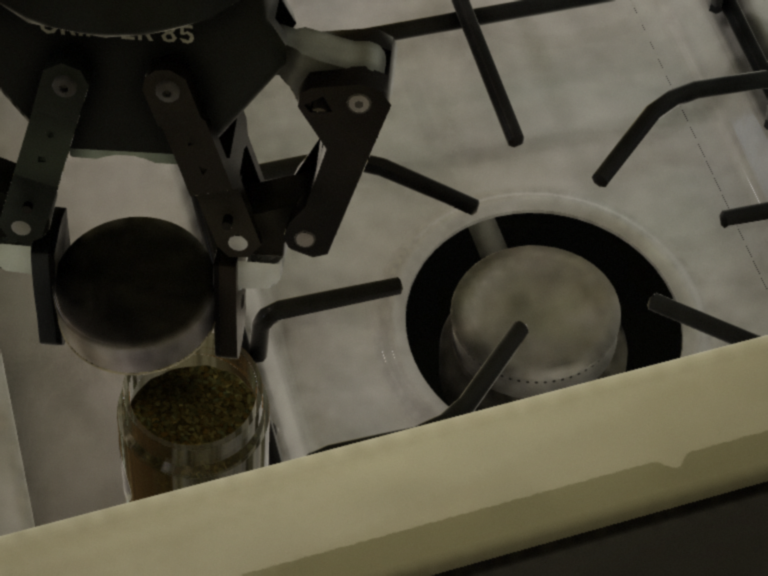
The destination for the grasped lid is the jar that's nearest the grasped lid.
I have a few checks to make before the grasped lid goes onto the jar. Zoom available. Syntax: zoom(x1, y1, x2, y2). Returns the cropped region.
zoom(0, 146, 430, 576)
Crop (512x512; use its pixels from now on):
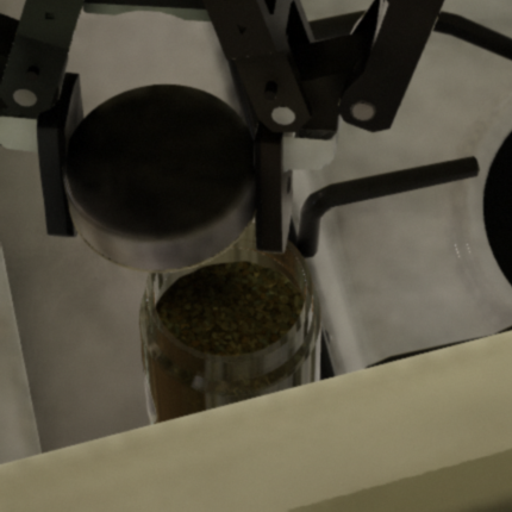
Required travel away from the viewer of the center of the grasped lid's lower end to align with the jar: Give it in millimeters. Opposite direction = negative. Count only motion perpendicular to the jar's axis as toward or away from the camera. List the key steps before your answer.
Bottom at (165,192), jar at (229,289)
Gap along the axis ≈ 21.1 mm
Pushed straight on, it lands at (169,239)
Its miss has a component of 53.9 px away from the viewer
Scale that way ≈ 3.5 px/mm
Offset = 53.9 / 3.5 = 15.4 mm
Answer: -15.4
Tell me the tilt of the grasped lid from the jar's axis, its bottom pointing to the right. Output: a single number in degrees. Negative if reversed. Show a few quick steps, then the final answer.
Bottom at (165,192)
10 mm back along its center line: (160,168)
If it were straight, that would be at (163,168)
The difference has a component of 2.9 px to the left
At about 4.32 px/mm, that's 2.9 / 4.32 = 0.7 mm
Its top leans asin(0.7 / 10) = 4° that way, so its bottom points to the right
Answer: 4
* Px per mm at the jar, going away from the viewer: 3.5
